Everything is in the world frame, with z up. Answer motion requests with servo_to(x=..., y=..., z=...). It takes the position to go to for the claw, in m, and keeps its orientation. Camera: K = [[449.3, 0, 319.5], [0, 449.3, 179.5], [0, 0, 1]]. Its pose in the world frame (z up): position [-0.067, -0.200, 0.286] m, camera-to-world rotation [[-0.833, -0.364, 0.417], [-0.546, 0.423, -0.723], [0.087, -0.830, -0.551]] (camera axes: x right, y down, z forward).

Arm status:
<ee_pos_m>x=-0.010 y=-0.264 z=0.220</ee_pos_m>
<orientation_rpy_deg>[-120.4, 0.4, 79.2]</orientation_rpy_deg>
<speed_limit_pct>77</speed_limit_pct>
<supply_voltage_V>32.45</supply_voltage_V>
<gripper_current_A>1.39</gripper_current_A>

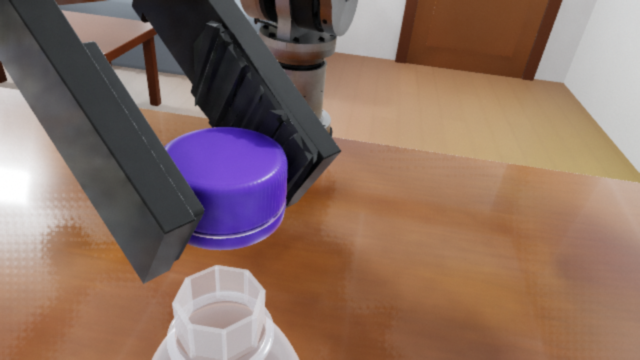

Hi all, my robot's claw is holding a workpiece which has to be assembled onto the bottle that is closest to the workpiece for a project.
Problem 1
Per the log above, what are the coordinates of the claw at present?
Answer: x=-0.010 y=-0.264 z=0.220
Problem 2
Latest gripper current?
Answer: 1.39 A
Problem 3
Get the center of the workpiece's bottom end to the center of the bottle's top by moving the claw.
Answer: servo_to(x=-0.012, y=-0.259, z=0.194)
